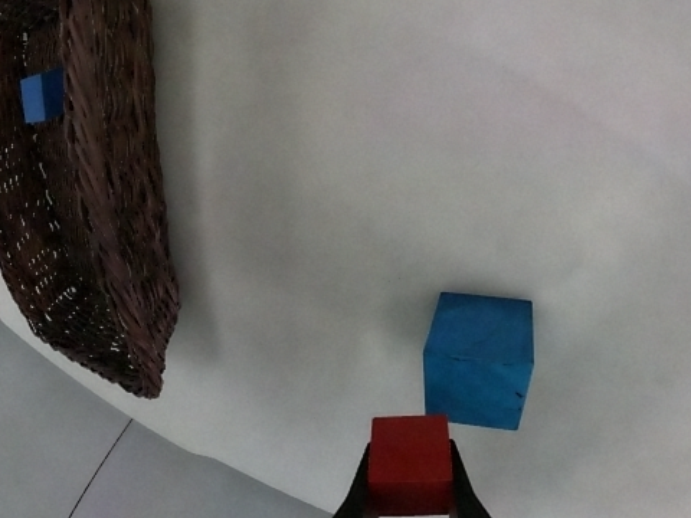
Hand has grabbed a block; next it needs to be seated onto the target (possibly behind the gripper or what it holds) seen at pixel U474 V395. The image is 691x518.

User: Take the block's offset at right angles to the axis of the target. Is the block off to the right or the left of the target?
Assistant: It's off to the left.
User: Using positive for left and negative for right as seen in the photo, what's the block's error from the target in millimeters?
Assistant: +23.2 mm
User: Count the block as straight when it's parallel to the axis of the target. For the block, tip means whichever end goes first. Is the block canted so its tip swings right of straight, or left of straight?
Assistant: Left
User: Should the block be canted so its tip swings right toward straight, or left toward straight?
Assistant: Right
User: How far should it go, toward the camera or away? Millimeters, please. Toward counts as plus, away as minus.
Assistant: -7.5 mm
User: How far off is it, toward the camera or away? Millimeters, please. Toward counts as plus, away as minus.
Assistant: +7.5 mm
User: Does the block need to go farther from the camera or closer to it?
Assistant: Farther from the camera, by 7.5 mm.
